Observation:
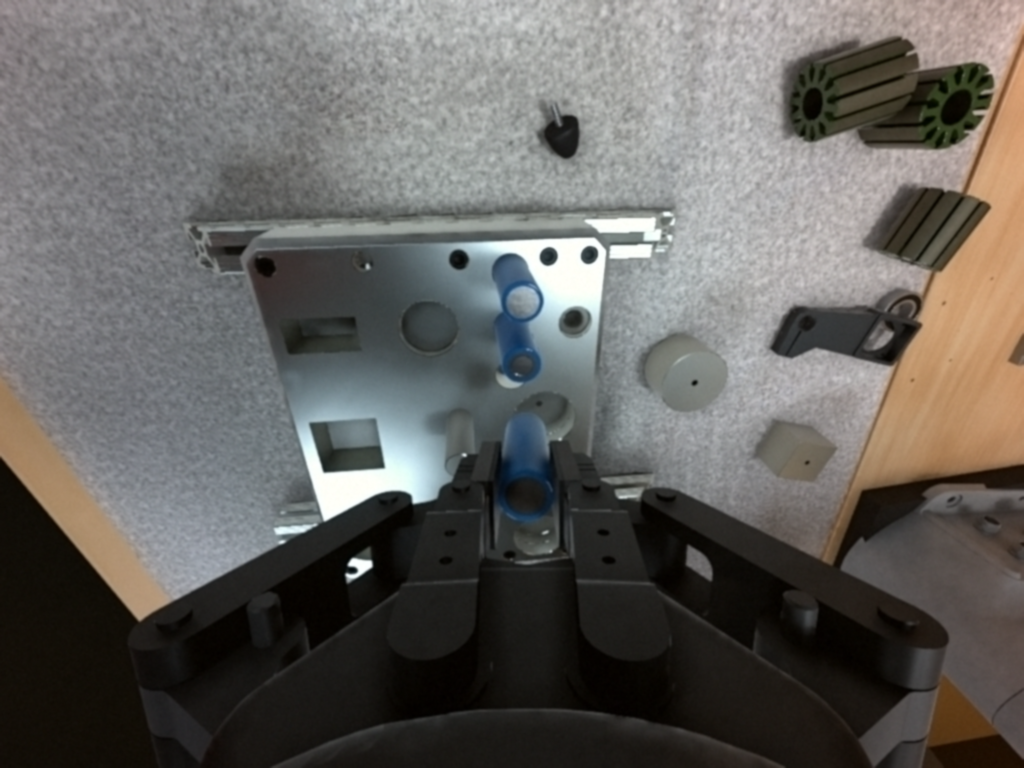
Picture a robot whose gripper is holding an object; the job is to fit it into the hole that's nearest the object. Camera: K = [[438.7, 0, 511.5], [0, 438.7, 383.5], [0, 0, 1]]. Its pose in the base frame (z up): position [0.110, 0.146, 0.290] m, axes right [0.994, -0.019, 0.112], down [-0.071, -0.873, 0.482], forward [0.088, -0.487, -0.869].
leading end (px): (525, 431)
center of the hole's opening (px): (511, 374)
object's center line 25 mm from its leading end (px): (525, 451)
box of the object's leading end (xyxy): [505, 412, 545, 449]
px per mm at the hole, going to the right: 1.7
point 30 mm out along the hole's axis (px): (518, 401)
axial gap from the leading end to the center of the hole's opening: 57.9 mm
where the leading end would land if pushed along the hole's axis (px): (511, 373)
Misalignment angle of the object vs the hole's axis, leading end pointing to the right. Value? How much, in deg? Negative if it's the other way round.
+4
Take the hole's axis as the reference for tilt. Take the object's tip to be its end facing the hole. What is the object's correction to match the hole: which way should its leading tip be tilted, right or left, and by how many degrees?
Left, 4 degrees
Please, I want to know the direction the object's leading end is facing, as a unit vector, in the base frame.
[0.13, -0.28, -0.95]
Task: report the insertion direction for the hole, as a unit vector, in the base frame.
[0.00, 0.00, -1.00]
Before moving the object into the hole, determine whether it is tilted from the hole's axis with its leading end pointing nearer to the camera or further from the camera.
further
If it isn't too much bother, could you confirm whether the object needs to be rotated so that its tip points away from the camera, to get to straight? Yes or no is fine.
No
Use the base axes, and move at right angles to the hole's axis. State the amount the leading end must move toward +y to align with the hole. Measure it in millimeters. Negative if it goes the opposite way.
-0.9
